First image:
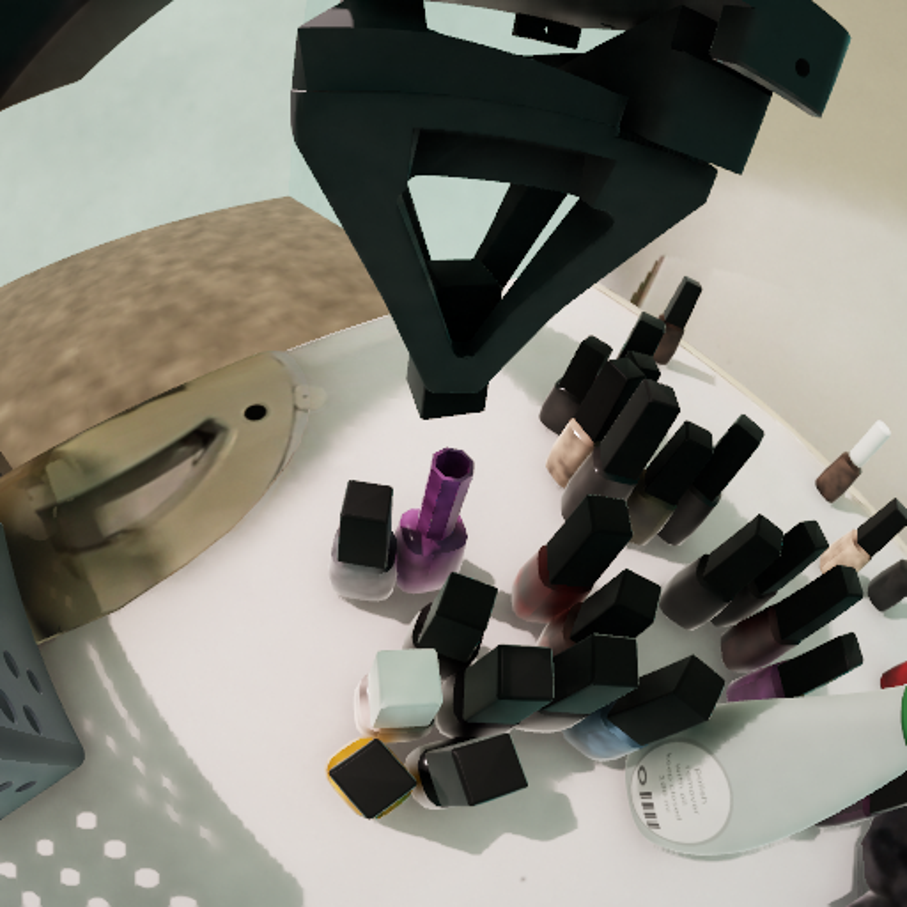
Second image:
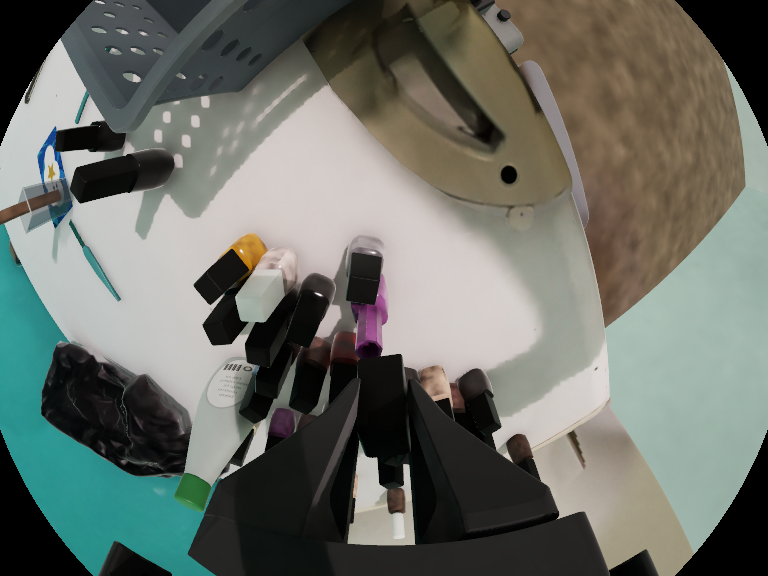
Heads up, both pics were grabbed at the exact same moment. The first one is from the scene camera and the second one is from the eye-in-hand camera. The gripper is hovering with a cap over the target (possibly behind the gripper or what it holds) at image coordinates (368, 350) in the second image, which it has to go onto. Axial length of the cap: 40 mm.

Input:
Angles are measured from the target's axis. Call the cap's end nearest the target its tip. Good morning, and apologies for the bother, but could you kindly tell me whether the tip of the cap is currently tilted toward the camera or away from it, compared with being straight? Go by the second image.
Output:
Away

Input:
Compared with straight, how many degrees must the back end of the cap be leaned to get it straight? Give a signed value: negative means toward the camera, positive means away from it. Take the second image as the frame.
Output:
+5°

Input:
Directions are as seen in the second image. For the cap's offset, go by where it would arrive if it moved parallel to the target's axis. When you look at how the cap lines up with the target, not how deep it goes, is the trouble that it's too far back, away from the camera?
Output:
No

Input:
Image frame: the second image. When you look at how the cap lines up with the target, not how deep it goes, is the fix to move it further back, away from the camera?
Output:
Yes

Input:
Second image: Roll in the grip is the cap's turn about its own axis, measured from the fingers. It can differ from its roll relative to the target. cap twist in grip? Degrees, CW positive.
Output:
-10°

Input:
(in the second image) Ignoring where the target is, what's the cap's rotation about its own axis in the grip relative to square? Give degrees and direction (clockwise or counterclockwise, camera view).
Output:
10° counterclockwise

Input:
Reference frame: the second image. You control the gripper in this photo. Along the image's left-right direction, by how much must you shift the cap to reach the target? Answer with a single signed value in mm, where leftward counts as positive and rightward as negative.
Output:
+7.0 mm

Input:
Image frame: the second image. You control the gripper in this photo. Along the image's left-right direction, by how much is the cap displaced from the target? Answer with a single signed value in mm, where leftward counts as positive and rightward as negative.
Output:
-7.0 mm
